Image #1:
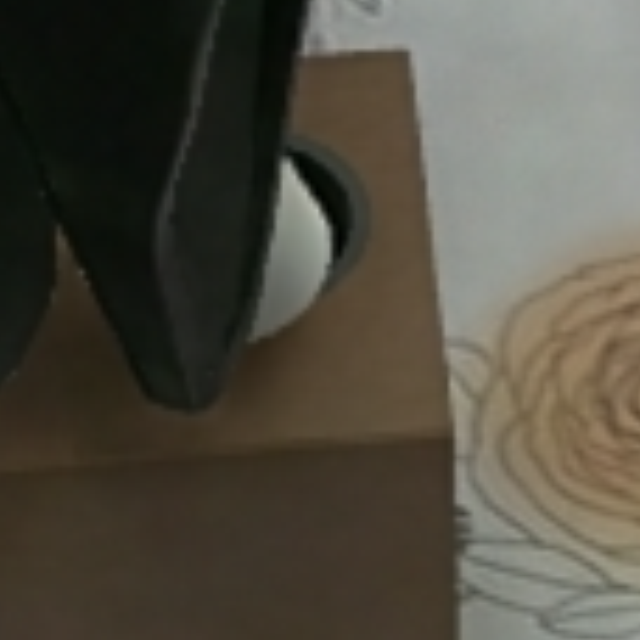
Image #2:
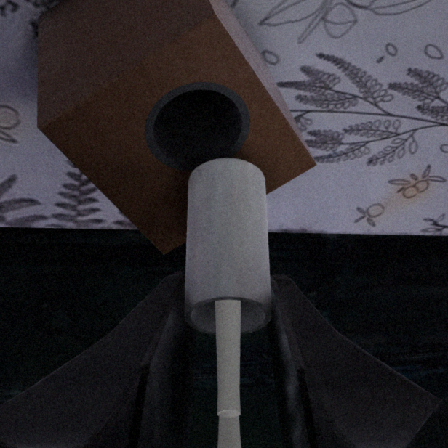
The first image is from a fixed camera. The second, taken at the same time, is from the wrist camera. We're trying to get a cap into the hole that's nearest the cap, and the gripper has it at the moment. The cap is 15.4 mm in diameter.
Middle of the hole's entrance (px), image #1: (247, 220)
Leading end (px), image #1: (245, 266)
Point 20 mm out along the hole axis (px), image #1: (236, 63)
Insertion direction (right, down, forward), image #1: [-0.08, 0.63, 0.78]
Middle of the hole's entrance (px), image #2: (198, 128)
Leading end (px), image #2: (226, 179)
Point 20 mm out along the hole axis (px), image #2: (216, 190)
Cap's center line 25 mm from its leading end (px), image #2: (227, 289)
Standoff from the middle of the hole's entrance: 5.9 mm
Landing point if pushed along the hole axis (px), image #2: (221, 162)
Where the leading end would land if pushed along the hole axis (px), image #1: (248, 311)
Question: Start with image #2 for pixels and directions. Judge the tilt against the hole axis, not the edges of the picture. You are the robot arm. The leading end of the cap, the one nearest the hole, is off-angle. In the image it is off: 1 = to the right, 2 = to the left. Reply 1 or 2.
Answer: 1
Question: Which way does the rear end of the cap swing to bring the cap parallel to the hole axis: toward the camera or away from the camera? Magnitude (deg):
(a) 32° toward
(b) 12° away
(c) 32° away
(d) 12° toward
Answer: d
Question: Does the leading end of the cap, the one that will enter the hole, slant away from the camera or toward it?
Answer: toward
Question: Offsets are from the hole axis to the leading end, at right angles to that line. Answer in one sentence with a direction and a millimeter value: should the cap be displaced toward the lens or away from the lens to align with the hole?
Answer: It should be displaced 9.9 mm toward the lens.
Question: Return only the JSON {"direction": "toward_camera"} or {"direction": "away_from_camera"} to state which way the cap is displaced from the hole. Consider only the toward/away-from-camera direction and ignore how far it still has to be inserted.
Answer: {"direction": "away_from_camera"}
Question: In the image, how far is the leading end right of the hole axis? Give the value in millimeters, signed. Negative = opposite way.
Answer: 2.4
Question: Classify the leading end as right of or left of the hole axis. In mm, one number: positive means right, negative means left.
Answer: 2.4
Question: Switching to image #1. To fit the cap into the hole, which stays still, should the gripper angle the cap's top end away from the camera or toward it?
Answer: Angle the top end 8 degrees away from the camera.
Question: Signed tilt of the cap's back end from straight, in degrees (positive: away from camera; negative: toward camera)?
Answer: -8°
